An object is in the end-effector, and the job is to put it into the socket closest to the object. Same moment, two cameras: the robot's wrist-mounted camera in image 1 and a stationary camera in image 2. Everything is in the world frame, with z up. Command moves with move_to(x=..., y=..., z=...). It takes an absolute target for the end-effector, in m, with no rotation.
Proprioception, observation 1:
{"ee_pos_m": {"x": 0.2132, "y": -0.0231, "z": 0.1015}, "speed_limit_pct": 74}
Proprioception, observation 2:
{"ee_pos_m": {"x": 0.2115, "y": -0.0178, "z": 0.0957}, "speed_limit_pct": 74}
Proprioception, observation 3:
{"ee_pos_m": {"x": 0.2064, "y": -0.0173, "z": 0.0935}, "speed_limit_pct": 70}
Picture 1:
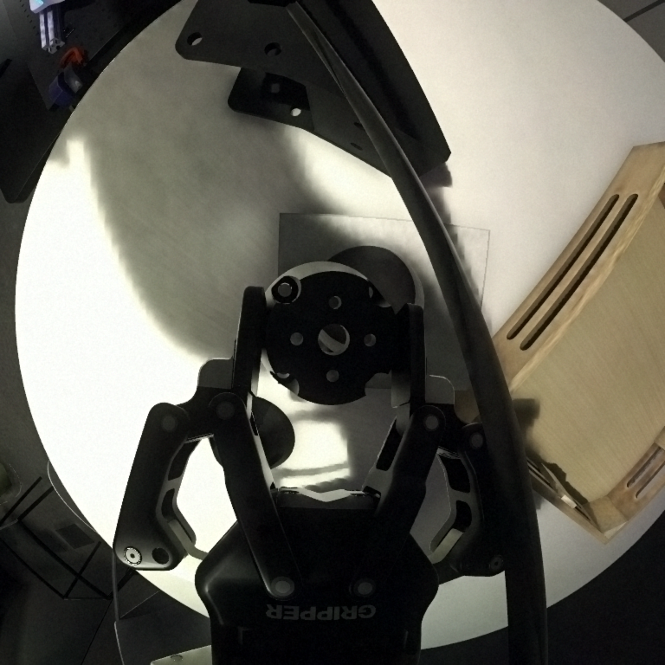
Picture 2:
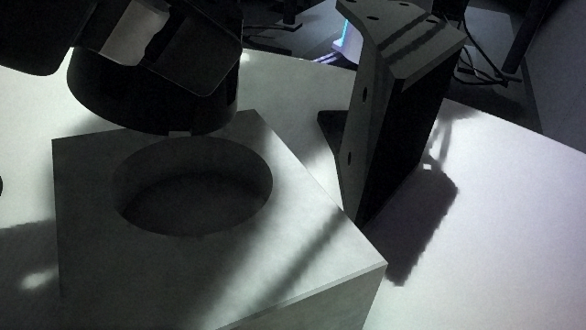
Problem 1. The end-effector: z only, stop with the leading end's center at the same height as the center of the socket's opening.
move_to(x=0.2064, y=-0.0173, z=0.0630)
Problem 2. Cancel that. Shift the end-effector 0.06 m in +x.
move_to(x=0.2664, y=-0.0173, z=0.0935)
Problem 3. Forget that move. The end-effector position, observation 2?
{"x": 0.2115, "y": -0.0178, "z": 0.0957}
